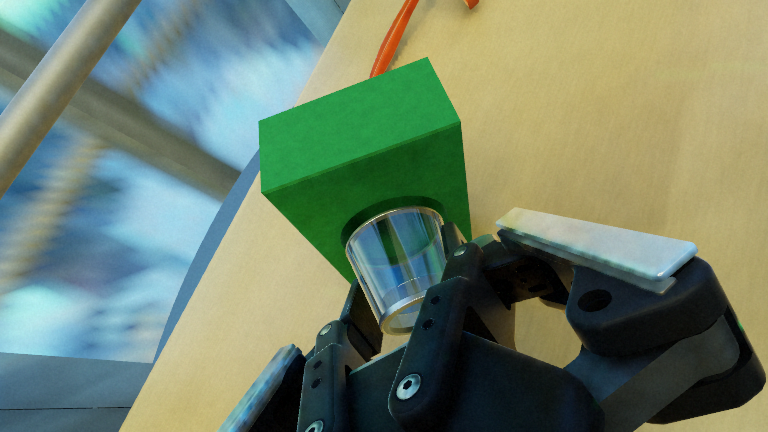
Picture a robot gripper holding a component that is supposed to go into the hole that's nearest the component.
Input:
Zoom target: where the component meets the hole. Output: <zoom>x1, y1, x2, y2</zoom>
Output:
<zoom>260, 140, 460, 340</zoom>
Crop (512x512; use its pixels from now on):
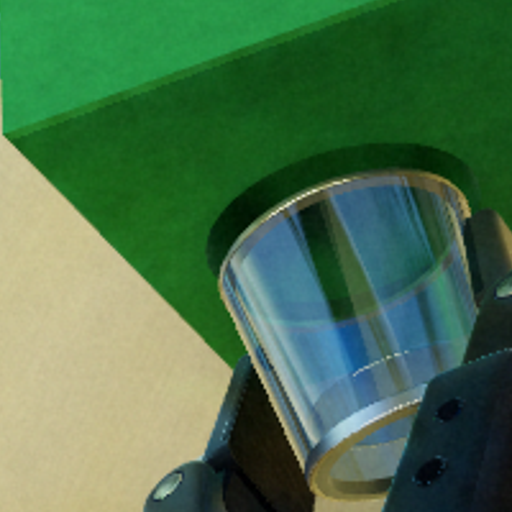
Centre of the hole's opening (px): (345, 231)
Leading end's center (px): (346, 254)
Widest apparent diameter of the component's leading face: 262 px
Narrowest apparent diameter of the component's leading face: 139 px
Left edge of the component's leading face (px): (222, 299)
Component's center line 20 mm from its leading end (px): (381, 344)
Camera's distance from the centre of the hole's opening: 17.3 cm
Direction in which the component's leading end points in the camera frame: [-0.29, -0.75, 0.59]
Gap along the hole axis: 4.7 mm
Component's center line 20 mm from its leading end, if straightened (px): (373, 349)
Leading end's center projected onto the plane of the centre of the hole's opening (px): (340, 234)
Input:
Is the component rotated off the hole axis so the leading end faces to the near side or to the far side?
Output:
Far side
